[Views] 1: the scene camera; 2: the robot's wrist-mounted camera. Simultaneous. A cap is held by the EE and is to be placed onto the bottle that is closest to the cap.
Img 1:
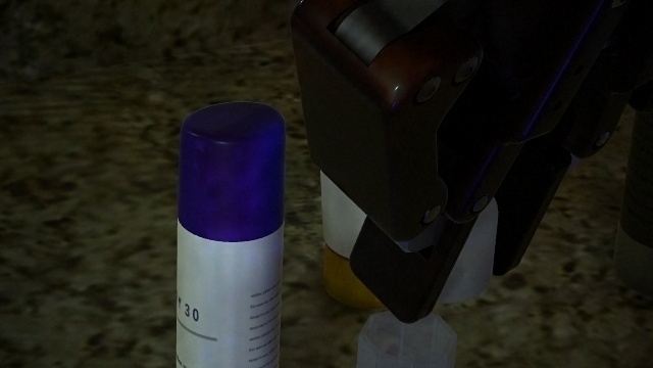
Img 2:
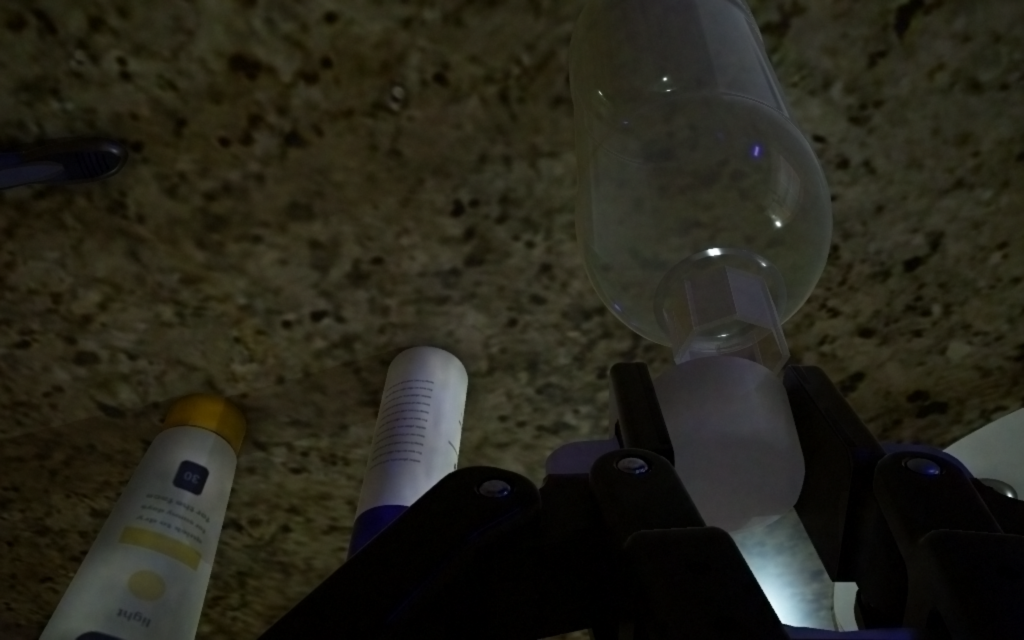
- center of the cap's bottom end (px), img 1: (430, 270)
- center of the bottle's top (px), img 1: (408, 334)
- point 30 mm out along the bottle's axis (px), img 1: (417, 223)
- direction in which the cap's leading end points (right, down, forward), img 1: [-0.06, 0.86, 0.50]
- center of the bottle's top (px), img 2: (732, 358)
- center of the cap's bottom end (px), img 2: (711, 411)
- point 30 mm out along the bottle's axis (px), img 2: (759, 472)
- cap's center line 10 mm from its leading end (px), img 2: (719, 450)
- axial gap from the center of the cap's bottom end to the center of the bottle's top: 15 mm
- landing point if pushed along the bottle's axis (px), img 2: (701, 357)
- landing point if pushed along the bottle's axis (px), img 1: (425, 324)
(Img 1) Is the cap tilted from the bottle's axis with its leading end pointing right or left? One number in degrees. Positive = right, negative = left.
-1
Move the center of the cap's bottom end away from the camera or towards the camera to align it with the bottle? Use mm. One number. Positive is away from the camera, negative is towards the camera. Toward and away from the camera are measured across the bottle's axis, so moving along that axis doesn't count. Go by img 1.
-5
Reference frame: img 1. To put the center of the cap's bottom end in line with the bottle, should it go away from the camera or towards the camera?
towards
